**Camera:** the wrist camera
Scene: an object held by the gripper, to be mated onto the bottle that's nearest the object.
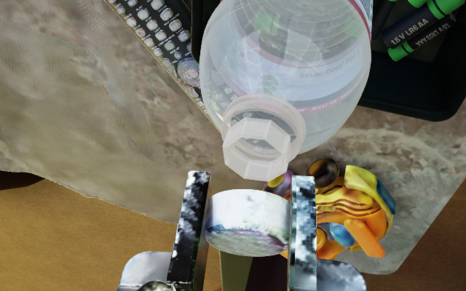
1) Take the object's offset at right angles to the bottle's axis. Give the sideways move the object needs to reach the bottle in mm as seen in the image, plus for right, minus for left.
-3.0 mm
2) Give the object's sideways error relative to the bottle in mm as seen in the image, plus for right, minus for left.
+3.0 mm
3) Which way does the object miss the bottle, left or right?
right
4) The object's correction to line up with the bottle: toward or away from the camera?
Toward
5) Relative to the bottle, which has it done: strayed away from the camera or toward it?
away
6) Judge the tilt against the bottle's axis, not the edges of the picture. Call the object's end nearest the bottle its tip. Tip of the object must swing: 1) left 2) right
2
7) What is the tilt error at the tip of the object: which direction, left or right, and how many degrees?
Left, 10°
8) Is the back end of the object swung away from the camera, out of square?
Yes
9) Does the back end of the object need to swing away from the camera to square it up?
No
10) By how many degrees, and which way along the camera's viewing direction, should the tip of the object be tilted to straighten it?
12° away from the camera
